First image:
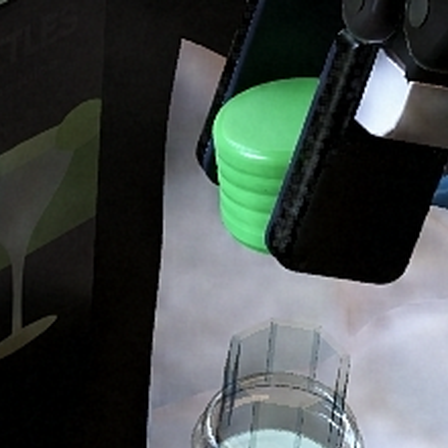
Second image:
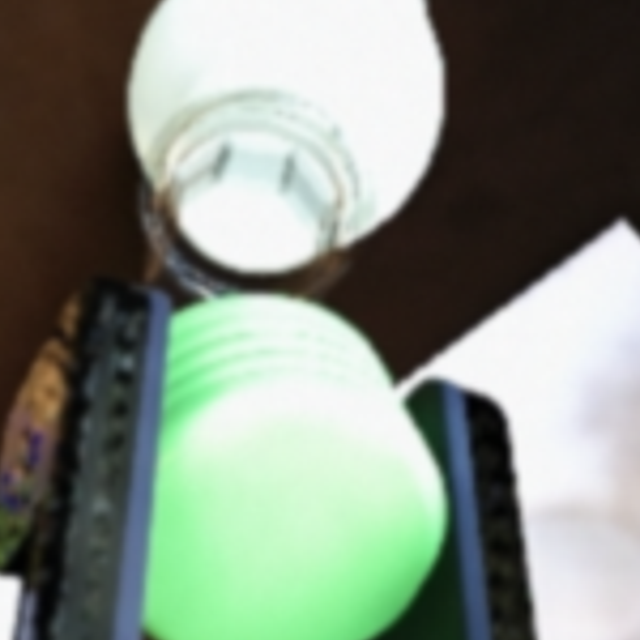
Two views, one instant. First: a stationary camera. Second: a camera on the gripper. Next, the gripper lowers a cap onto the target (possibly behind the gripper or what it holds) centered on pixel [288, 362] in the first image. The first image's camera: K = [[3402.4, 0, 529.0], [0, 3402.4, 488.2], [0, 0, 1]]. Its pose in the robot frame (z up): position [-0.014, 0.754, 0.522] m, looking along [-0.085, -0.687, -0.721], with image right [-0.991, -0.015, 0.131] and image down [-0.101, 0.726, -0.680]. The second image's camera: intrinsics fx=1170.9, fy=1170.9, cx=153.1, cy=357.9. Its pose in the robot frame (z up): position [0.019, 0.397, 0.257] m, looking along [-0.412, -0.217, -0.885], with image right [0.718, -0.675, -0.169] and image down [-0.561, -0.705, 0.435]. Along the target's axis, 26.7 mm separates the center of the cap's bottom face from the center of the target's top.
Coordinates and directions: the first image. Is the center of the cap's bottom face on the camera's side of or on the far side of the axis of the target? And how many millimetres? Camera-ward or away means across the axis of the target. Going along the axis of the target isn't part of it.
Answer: far side, 5.2 mm
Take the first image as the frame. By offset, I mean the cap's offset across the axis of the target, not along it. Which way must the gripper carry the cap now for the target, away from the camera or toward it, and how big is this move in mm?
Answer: Toward the camera, 5.2 mm.
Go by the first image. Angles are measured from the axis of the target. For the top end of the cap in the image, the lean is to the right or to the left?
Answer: left
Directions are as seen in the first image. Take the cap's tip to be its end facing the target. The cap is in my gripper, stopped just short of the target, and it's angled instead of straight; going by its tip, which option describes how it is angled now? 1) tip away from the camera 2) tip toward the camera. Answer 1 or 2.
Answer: 2
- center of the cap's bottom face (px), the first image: x=305, y=215
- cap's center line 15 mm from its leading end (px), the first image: x=297, y=130
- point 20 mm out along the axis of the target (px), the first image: x=298, y=270
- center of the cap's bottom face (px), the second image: x=241, y=424
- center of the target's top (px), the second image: x=236, y=265
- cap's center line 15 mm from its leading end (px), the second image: x=273, y=526
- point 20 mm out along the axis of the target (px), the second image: x=212, y=346
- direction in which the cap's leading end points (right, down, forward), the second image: [-0.09, -0.45, 0.89]
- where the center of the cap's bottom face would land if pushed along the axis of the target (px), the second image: x=267, y=302
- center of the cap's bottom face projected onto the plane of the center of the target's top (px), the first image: x=291, y=339
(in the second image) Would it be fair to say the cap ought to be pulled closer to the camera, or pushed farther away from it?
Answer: pulled
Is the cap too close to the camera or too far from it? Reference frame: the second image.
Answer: Too far
